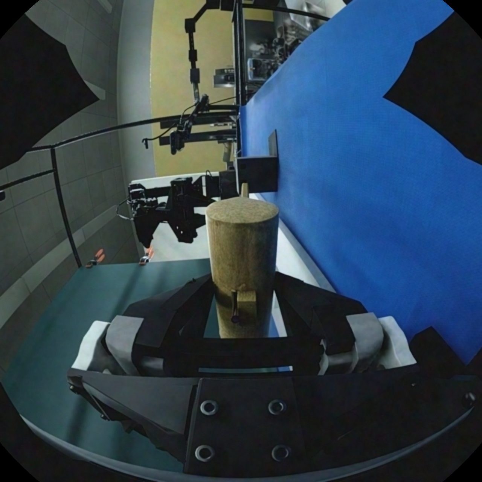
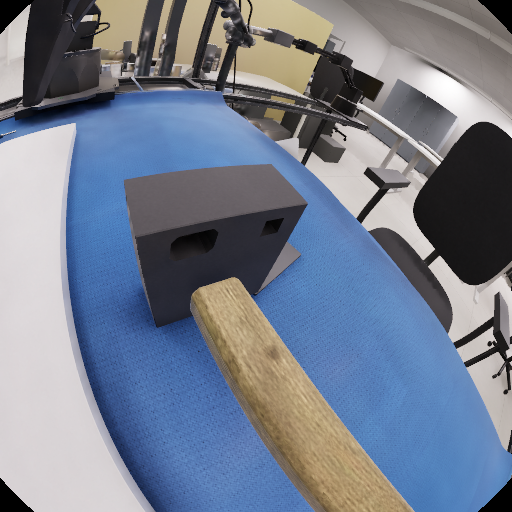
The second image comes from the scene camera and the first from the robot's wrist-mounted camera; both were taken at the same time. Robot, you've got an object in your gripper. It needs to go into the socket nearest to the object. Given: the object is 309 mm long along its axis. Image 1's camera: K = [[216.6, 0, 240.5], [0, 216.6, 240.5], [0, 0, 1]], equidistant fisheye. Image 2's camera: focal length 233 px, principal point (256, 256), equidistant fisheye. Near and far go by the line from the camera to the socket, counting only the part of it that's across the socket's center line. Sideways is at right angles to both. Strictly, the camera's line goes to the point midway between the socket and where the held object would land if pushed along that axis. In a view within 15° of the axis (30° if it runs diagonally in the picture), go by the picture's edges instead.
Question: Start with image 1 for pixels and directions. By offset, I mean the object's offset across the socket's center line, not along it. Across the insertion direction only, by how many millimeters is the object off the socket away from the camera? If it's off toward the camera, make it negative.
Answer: +0.8 mm
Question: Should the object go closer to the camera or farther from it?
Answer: Closer
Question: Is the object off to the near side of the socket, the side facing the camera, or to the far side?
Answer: far
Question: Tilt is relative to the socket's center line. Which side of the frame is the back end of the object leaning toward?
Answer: Left
